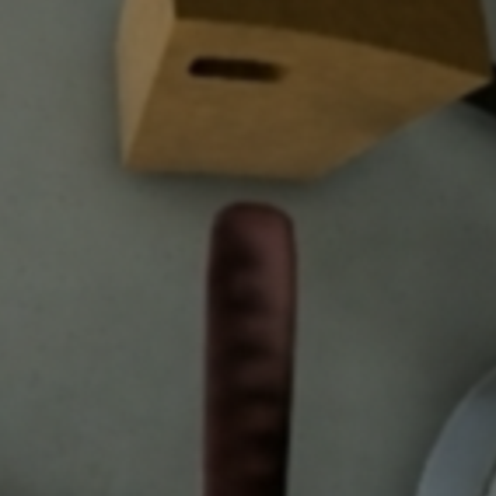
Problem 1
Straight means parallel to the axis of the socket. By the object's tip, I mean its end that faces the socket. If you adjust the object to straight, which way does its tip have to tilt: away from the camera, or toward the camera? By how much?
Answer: Away from the camera, 4 degrees
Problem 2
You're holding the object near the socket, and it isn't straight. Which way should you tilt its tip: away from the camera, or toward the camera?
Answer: away
